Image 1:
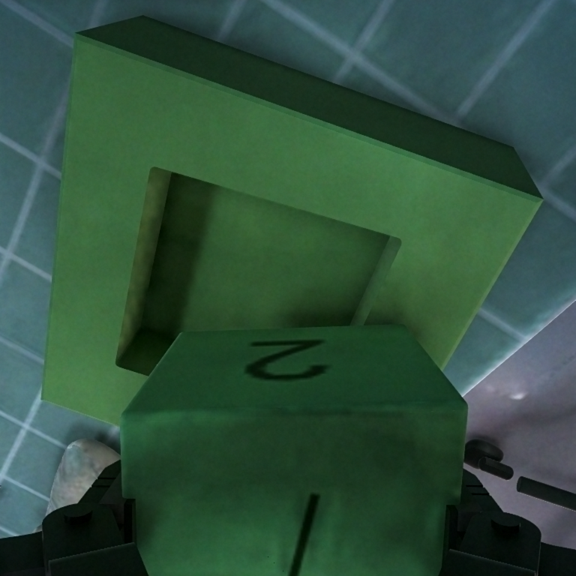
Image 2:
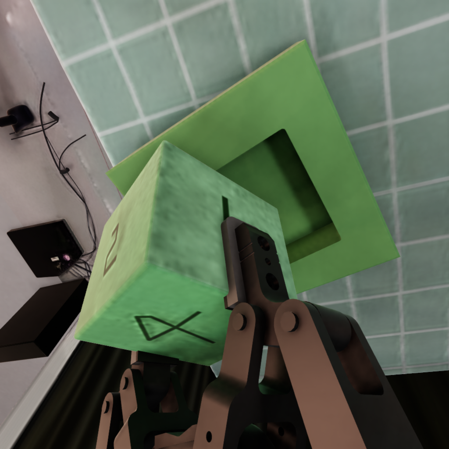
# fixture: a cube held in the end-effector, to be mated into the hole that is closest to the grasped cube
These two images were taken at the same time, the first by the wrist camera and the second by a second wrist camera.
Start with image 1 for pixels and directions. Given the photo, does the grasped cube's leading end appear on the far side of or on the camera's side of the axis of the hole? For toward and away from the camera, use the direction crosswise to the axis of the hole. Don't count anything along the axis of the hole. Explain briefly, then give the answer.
Image 1: leading end at (289, 438), hole at (242, 309)
Image 2: leading end at (190, 216), hole at (259, 218)
Let g be the gap along the axis, d the offset away from image 1's camera, and s the offset to the right in image 1
s ≈ 25.9 mm
In image 1 it looks 30.7 mm out along the axis: 0.58 g + 0.81 d - 0.1 s = 30.7
In image 2 it looks 0.5 mm out along the axis: 0.47 g - 0.74 d + 0.49 s = 0.5
Solving: g = 18.2 mm, d = 28.0 mm
Answer: Far side

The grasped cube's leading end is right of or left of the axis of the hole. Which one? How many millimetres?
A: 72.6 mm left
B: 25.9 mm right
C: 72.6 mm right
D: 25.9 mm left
B

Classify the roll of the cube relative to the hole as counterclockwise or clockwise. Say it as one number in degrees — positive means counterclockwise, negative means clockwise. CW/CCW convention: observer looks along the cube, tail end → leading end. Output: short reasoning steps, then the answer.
Across its leading end, its midline runs from (180, 435) to (398, 440)
Matched to the hole, that would run from (185, 404) to (392, 470)
So it's rolled about 17° counterclockwise
Answer: +17

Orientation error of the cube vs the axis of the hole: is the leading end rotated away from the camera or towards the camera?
Away

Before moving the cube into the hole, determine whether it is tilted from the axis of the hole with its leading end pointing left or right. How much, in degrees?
Left, 3°

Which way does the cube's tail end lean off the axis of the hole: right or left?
Right
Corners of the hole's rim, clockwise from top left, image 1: (152, 152), (402, 241), (313, 433), (114, 364)
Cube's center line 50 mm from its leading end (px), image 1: (289, 534)
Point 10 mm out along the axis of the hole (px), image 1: (234, 327)
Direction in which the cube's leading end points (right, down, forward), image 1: [0.00, -0.18, 0.98]
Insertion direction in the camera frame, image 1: [0.16, -0.50, 0.85]
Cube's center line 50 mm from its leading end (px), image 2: (188, 300)
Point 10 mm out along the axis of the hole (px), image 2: (258, 227)
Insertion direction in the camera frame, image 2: [0.12, -0.49, 0.87]
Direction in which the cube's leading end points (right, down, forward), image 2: [-0.05, -0.75, 0.66]
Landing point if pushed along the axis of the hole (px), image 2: (197, 202)
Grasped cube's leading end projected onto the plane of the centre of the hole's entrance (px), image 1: (298, 399)

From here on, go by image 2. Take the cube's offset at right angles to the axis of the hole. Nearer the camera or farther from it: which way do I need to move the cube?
Farther from it.

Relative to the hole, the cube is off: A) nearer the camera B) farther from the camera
A

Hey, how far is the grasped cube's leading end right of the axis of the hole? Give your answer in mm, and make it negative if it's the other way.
-38.2
